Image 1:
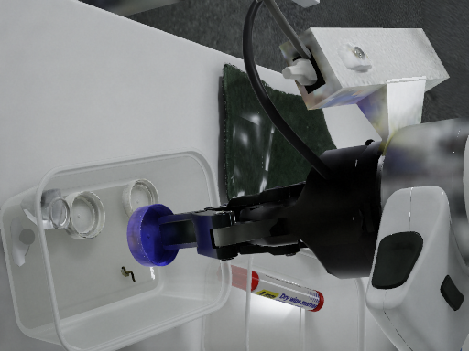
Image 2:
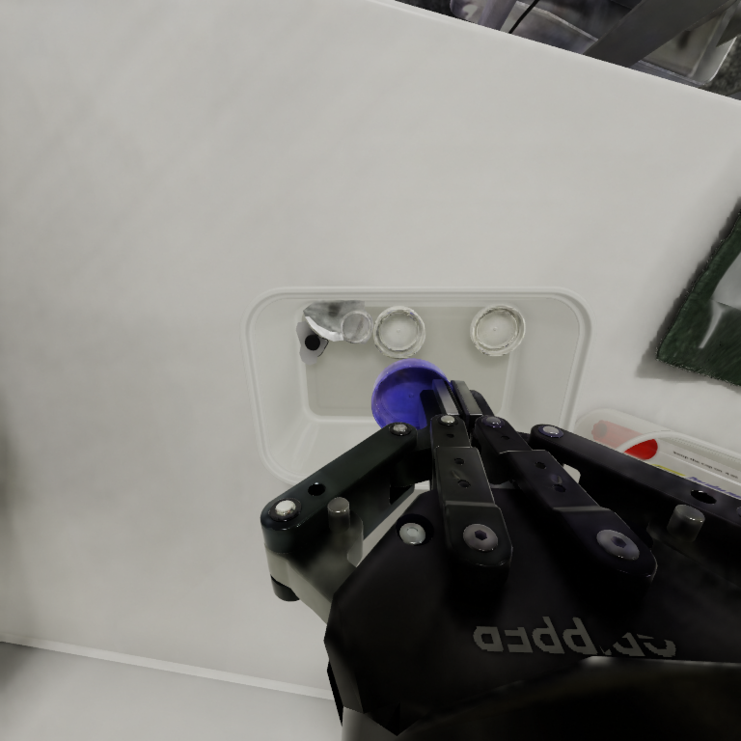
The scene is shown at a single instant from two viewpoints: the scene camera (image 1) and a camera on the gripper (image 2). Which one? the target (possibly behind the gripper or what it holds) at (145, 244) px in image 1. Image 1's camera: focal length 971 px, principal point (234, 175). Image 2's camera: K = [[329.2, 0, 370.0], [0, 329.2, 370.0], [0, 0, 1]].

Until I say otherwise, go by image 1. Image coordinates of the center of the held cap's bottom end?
(147, 236)
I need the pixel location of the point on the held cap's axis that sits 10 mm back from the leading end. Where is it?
(159, 235)
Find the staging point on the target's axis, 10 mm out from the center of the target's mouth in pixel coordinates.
(157, 243)
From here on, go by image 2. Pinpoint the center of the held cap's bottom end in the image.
(411, 394)
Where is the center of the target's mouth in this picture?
(411, 400)
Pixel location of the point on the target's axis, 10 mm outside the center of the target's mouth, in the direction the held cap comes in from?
(413, 409)
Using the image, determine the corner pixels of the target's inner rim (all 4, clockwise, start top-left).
(238, 293), (601, 293), (553, 488), (267, 482)
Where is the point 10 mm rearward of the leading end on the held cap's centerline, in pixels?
(412, 403)
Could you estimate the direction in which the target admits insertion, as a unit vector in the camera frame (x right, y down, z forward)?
[0.04, -0.37, 0.93]
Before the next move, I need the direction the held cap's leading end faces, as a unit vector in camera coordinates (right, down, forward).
[0.03, -0.37, 0.93]
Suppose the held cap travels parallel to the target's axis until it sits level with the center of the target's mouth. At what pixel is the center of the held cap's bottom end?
(410, 391)
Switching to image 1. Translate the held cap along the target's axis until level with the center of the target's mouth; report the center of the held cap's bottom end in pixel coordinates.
(143, 236)
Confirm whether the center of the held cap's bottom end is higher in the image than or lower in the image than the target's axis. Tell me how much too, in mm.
Higher, 5.2 mm
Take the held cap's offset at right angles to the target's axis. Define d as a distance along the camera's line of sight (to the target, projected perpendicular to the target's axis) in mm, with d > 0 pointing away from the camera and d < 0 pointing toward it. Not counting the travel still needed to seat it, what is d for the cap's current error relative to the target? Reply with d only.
-1.4
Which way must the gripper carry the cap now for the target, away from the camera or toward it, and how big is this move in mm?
Away from the camera, 1.4 mm.
